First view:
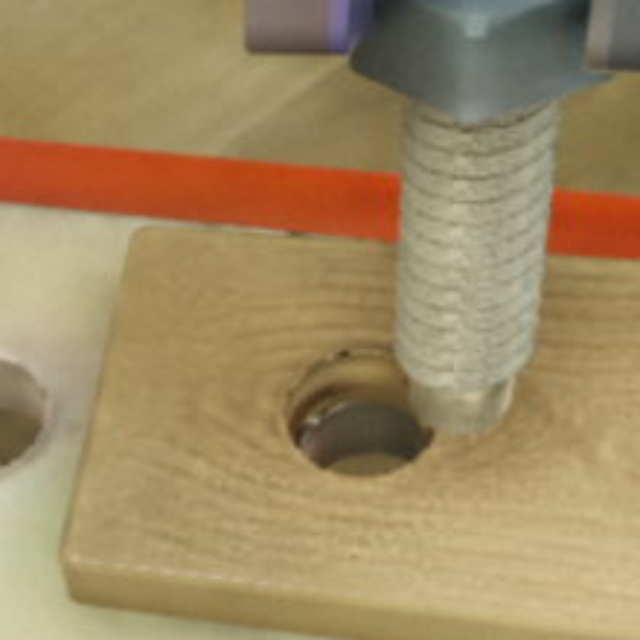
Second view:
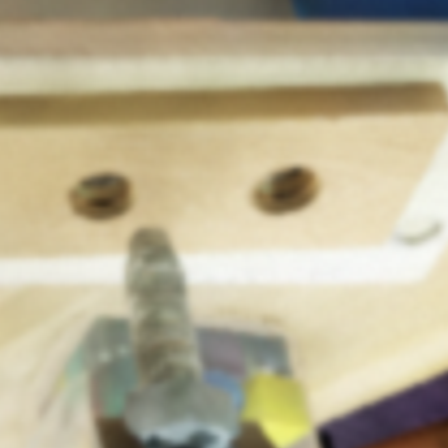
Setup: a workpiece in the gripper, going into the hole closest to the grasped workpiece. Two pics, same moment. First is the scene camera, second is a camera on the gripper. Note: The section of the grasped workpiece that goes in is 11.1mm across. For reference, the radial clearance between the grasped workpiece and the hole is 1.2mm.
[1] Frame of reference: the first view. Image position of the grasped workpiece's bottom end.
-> (459, 402)
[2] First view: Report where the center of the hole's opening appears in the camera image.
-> (361, 412)
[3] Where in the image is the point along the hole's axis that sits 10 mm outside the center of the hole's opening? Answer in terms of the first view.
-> (363, 353)
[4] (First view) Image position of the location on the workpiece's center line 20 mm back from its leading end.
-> (470, 241)
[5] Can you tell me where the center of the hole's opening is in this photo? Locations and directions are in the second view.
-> (103, 198)
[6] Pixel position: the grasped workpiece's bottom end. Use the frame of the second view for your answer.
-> (149, 240)
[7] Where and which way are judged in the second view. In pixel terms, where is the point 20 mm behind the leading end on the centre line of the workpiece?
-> (160, 316)
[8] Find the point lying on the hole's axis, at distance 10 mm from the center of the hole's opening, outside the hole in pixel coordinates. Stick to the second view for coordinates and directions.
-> (107, 238)
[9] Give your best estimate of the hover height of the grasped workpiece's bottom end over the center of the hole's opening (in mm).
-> 8.3
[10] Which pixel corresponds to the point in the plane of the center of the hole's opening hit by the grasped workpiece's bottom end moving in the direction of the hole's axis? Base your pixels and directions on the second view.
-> (144, 207)
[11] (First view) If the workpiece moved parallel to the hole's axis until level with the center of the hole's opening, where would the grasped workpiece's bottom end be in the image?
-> (454, 450)
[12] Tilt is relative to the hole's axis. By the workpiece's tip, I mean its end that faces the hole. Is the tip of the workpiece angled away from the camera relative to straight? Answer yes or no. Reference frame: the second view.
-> yes
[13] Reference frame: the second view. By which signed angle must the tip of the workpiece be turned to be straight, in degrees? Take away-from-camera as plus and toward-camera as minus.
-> -8.2°
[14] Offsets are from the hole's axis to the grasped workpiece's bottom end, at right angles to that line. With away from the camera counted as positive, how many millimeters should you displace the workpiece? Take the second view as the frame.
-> -4.7 mm
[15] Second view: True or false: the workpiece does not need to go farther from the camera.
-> True
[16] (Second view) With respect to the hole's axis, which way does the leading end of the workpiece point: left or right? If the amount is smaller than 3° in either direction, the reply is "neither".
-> neither
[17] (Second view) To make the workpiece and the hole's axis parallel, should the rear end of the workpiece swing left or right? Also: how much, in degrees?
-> 0.1° right
